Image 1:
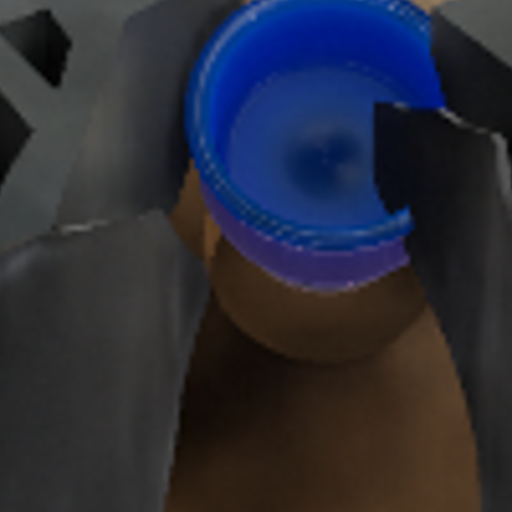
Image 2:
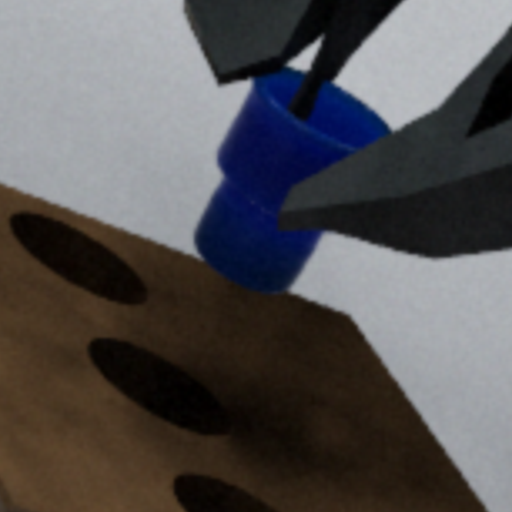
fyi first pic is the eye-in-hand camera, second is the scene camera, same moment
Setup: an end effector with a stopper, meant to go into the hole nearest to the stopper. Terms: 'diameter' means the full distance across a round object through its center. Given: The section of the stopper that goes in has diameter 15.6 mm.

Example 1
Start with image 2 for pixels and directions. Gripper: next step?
Swing the stopper's top 2 degrees right and 4 degrees away from the camera, pivoting on its bottom. Move the stopper 0.9 mm toward the camera. Then push it straight in.

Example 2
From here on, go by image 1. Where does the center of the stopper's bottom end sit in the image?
(325, 212)

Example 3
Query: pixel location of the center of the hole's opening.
(324, 245)

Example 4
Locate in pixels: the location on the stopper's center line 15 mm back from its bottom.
(330, 137)

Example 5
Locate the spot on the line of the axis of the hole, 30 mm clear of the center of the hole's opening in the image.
(329, 141)

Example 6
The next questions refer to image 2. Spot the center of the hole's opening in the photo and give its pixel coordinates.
(159, 386)

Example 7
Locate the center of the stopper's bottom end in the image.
(238, 266)

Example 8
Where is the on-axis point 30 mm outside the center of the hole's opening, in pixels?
(306, 149)

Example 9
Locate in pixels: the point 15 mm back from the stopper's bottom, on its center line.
(305, 147)

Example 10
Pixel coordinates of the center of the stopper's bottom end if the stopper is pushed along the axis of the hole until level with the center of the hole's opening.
(164, 386)

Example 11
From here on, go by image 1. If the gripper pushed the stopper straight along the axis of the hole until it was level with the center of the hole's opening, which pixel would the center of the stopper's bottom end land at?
(323, 258)

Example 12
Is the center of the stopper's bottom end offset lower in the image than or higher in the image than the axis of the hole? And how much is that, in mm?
lower, 1.0 mm

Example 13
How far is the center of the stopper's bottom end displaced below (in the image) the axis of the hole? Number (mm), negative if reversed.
1.0
